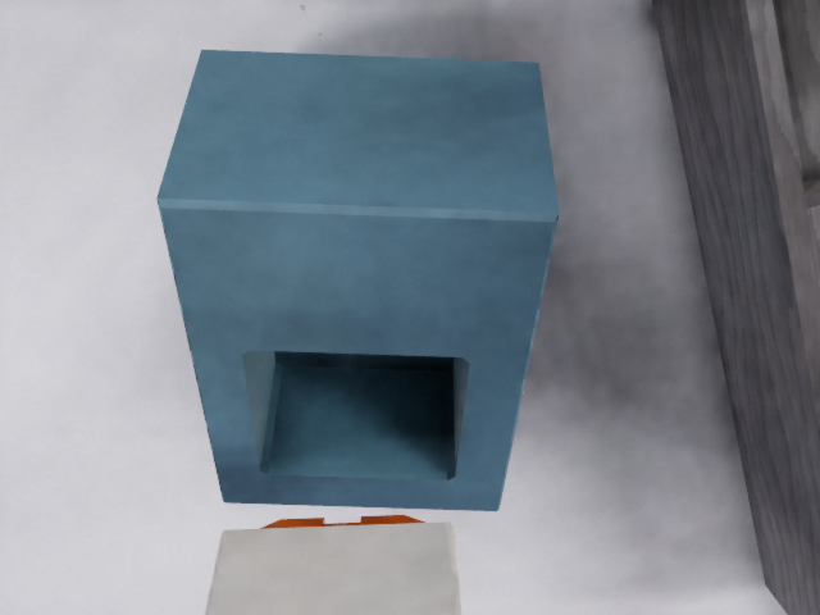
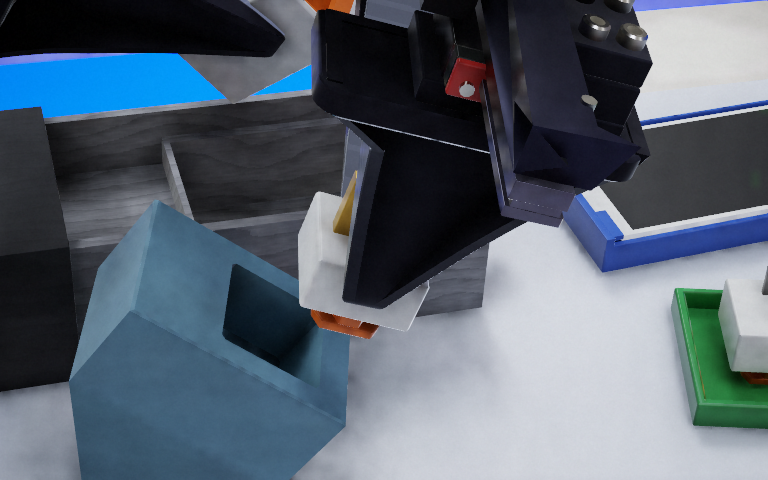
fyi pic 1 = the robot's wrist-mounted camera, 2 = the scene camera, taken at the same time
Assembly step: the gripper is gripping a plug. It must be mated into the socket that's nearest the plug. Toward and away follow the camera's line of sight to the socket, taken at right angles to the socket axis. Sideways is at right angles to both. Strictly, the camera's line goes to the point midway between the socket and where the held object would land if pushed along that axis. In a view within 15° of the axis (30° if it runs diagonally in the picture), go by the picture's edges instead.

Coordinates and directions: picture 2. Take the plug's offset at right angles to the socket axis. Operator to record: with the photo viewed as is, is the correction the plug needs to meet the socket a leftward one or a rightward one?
Leftward
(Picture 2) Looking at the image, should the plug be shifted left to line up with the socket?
Yes
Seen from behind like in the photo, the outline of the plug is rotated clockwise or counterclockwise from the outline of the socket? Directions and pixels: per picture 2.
counterclockwise
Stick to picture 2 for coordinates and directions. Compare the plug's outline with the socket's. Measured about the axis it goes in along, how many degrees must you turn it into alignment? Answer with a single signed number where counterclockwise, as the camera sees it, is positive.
-4 degrees
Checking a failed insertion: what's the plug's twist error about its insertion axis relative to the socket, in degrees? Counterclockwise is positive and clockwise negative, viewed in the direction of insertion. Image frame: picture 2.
4°
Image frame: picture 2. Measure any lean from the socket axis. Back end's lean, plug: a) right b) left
b
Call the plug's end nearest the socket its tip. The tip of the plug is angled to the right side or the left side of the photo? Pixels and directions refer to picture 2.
It is angled to the right side.
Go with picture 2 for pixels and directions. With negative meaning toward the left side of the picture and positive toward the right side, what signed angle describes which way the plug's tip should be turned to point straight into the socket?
-16°
